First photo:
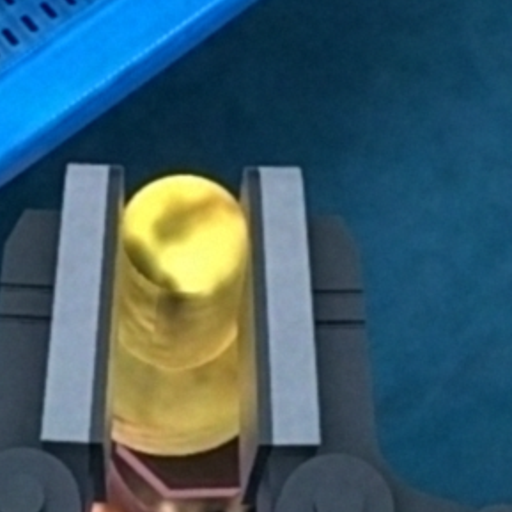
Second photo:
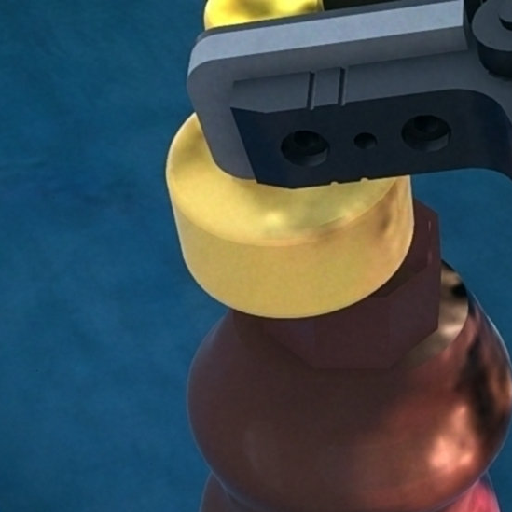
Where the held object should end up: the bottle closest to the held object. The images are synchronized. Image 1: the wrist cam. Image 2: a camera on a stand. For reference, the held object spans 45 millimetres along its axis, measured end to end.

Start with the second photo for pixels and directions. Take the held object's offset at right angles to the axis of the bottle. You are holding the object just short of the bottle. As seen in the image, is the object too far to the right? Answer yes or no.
No
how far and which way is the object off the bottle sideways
8.3 mm left
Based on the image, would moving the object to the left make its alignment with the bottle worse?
Yes
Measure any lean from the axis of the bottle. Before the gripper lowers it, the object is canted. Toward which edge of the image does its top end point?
Left
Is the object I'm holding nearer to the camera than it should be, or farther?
It's nearer than it should be.
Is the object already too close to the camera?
Yes
